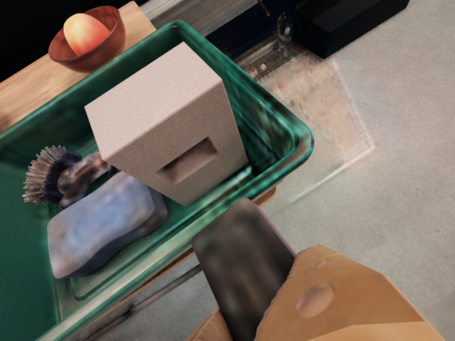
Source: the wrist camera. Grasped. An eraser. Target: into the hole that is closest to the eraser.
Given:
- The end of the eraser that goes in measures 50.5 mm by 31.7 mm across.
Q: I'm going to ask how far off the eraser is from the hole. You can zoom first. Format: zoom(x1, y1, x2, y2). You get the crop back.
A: zoom(70, 50, 350, 330)
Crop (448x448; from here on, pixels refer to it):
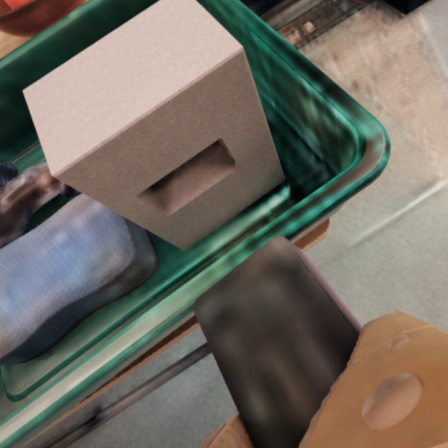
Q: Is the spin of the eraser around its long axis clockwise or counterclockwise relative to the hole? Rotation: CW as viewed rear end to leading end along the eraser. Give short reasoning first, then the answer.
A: Across its leading end, its midline runs from [210, 305] to [290, 241]
Matched to the hole, that would run from [206, 304] to [292, 244]
So it's rolled about 9° counterclockwise
Answer: Counterclockwise
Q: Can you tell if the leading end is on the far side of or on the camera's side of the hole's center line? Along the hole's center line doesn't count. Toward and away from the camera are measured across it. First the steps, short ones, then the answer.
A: Leading end at [249, 274], hole at [192, 180]
Gap along the axis ≈ 59.6 mm
Pushed straight in, it lands at [192, 183]
Its miss has a component of 2.7 px away from the camera
Scale that way ≈ 1.06 px/mm
Offset = 2.7 / 1.06 = 2.5 mm
Answer: Far side
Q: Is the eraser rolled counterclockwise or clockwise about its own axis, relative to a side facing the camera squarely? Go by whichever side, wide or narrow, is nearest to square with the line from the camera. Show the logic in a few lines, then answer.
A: Across its leading end, its midline runs from [210, 305] to [290, 241]
Square to the camera, that would run from [204, 302] to [293, 246]
So it's rolled about 16° counterclockwise
Answer: Counterclockwise
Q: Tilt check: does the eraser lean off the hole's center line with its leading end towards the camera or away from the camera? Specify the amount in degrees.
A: Away, 7°
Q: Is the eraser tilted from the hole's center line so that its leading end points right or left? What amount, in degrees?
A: Right, 1°
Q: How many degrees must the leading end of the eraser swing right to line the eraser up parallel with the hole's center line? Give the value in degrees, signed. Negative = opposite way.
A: -1
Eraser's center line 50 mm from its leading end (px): [314, 383]
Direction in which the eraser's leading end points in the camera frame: [-0.48, -0.67, 0.57]
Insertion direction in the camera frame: [-0.53, -0.72, 0.46]
